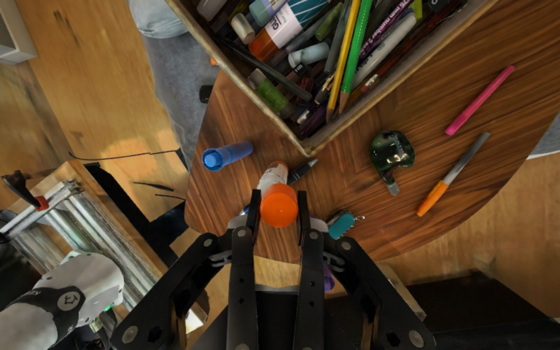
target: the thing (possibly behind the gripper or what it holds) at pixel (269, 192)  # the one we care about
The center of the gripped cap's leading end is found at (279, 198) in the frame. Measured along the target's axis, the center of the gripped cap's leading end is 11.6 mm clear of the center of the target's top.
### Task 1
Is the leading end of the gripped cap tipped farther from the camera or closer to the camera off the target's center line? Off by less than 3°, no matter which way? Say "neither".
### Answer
neither

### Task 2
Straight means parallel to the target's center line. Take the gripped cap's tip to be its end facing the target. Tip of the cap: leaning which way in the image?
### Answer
Left

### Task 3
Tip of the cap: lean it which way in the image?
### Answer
Right

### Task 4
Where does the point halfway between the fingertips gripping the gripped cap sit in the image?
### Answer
(279, 198)

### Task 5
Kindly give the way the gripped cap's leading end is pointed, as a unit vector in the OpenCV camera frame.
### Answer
[-0.01, -0.22, 0.98]

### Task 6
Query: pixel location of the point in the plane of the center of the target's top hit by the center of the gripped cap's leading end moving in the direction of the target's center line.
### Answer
(280, 194)
